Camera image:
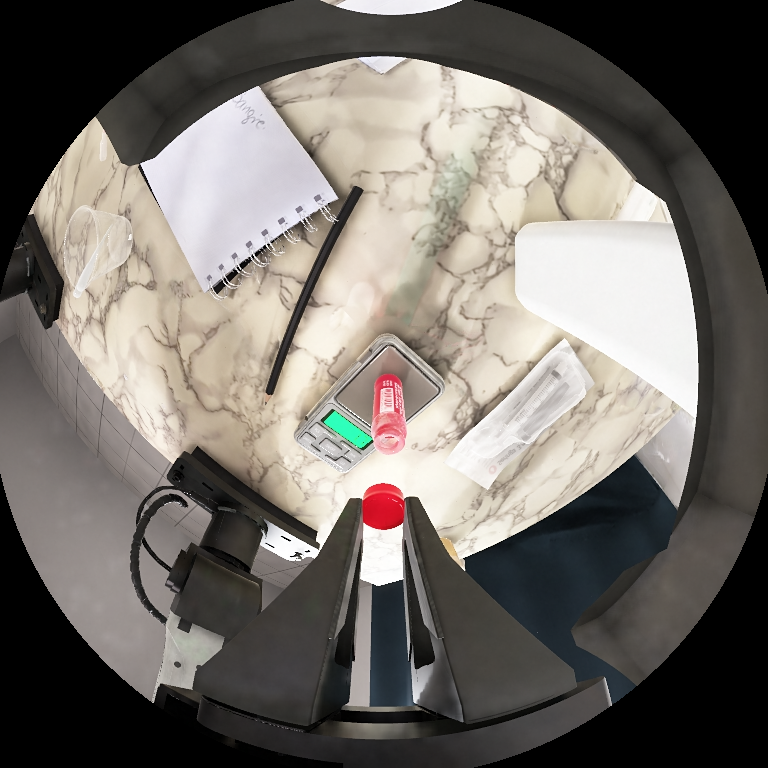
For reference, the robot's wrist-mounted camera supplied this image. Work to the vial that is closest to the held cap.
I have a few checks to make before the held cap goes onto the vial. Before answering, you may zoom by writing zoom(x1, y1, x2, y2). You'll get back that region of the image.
zoom(310, 390, 450, 530)
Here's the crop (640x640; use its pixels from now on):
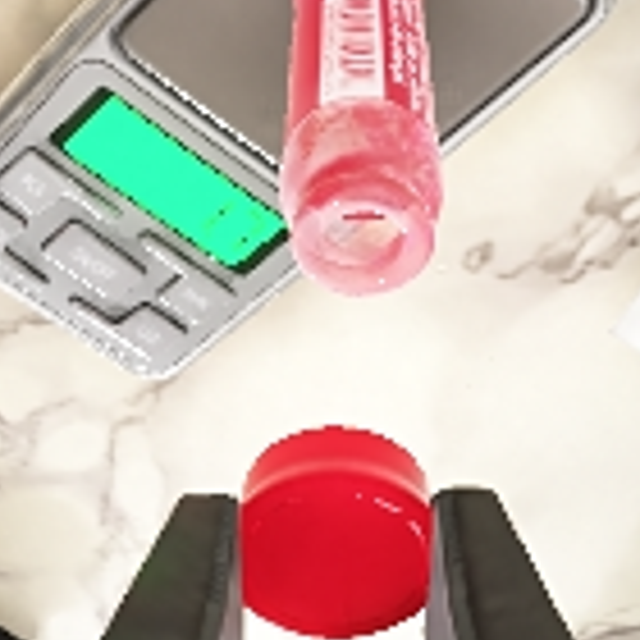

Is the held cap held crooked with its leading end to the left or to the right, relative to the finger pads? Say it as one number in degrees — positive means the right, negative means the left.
0

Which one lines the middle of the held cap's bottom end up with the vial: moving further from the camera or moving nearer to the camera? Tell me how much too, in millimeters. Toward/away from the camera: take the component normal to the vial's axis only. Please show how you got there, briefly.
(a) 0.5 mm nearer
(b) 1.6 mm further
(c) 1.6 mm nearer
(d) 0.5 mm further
Leading end at (335, 497), vial at (363, 247)
Gap along the axis ≈ 35.4 mm
Pushed straight on, it lands at (337, 237)
Its miss has a component of 11.0 px nearer to the camera
Scale that way ≈ 7.02 px/mm
Offset = 11.0 / 7.02 = 1.6 mm
Answer: b

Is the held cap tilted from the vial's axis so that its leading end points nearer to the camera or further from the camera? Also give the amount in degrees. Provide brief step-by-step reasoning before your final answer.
If it were straight, the held cap would be seen about 52° from end-on
It's seen about 38° from end-on
Its tail end leans 52 - 38 = 14° nearer to the camera, so its leading end points further from the camera
Answer: Further, 14°
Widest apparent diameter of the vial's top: 144 px
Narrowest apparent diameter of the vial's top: 108 px
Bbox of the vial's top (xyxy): [290, 191, 434, 300]
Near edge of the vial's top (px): (363, 190)
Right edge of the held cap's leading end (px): (429, 496)
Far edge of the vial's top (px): (362, 300)
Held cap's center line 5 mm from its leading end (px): (335, 533)
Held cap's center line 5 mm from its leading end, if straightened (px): (335, 543)
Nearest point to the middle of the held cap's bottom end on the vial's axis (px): (367, 508)
